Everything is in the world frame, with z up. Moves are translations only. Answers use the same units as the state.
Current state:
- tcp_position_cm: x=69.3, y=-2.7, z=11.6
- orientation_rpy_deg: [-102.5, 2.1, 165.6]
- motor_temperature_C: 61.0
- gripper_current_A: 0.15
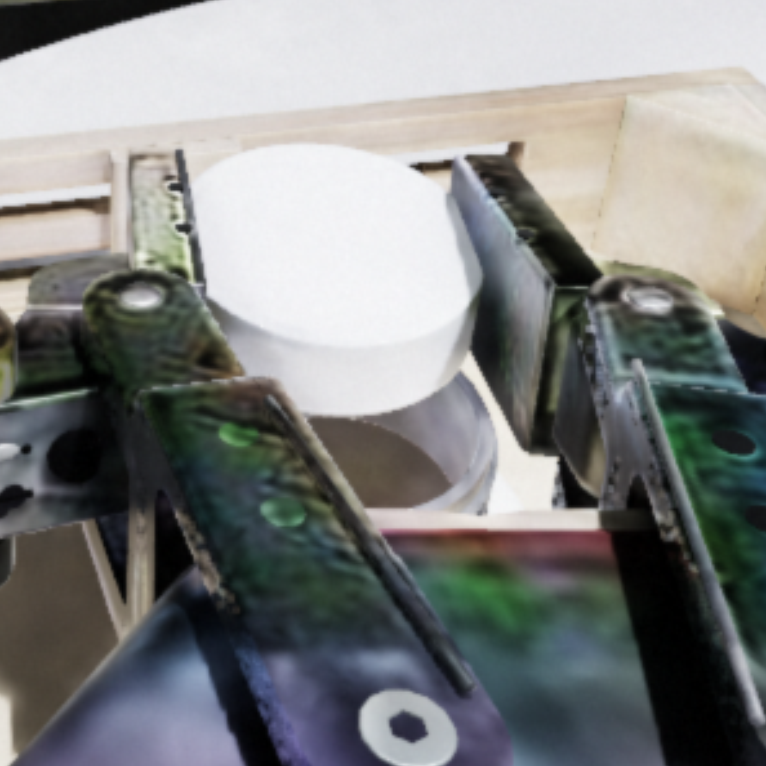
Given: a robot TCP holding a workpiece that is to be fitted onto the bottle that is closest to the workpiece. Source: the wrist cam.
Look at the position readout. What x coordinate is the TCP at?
69.3
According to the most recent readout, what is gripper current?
0.15 A
